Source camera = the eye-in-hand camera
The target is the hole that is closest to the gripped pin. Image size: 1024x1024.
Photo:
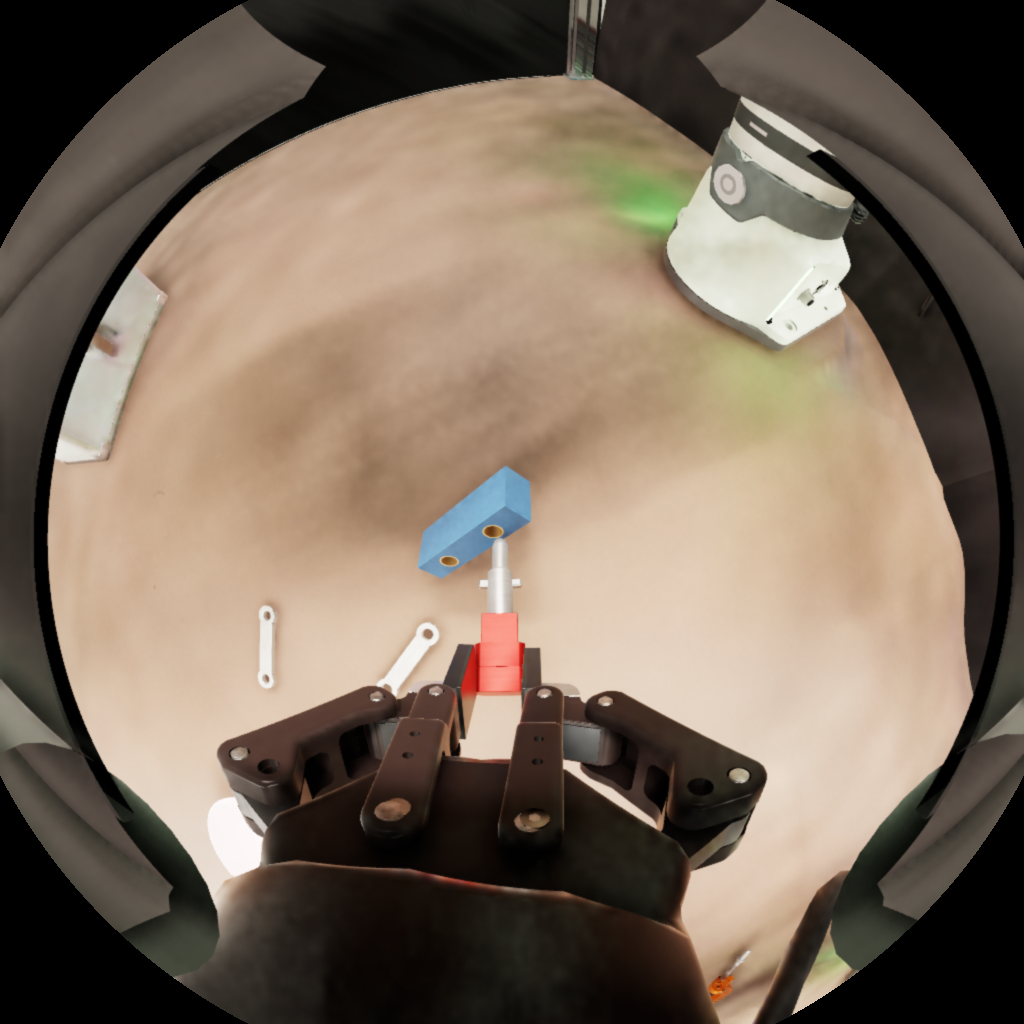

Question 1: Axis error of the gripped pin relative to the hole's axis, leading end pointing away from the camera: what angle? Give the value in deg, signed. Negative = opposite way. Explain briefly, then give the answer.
If it were straight, the gripped pin would be seen about 54° from end-on
It's seen about 59° from end-on
Its tail end leans 59 - 54 = 5° away from the camera, so its leading end points towards the camera
So: -5
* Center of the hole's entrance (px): [493, 531]
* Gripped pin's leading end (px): [500, 540]
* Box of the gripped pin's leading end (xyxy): [493, 537, 506, 544]
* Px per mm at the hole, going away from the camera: 1.2
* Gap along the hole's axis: 5.3 mm
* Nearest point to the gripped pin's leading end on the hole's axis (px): [492, 540]
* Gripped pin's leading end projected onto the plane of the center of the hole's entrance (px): [500, 532]
